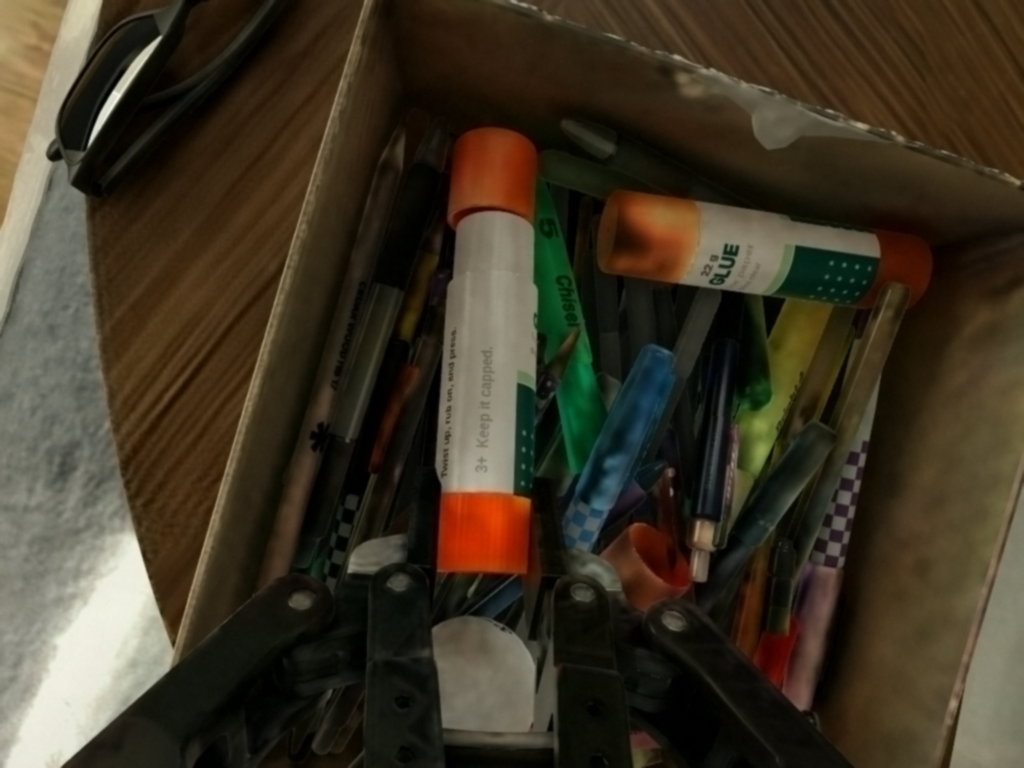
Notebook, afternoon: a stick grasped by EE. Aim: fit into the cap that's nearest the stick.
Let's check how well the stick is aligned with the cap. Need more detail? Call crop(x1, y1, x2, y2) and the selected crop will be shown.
crop(330, 30, 790, 490)
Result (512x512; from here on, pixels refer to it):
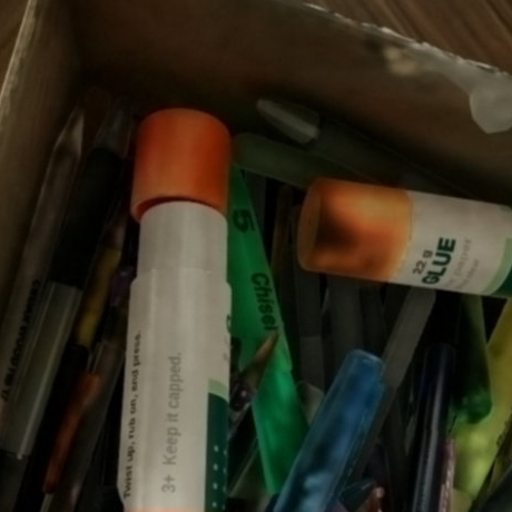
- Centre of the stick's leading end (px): [184, 225]
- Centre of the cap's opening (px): [178, 216]
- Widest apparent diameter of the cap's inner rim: 88 px
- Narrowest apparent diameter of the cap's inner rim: 36 px
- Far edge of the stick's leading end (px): [182, 246]
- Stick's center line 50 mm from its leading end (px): [176, 402]
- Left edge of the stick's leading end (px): [140, 222]
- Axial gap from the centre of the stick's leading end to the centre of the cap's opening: 3.6 mm
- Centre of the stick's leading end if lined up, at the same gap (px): [177, 228]

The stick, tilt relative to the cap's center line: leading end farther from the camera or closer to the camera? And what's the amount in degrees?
Farther, 7 degrees

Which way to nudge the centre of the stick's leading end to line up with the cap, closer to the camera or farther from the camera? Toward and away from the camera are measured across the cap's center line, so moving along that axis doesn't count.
Farther

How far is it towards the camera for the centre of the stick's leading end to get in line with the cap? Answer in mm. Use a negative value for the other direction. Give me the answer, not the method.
-2.6

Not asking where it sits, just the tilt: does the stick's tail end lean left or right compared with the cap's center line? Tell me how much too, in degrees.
Right, 1 degree
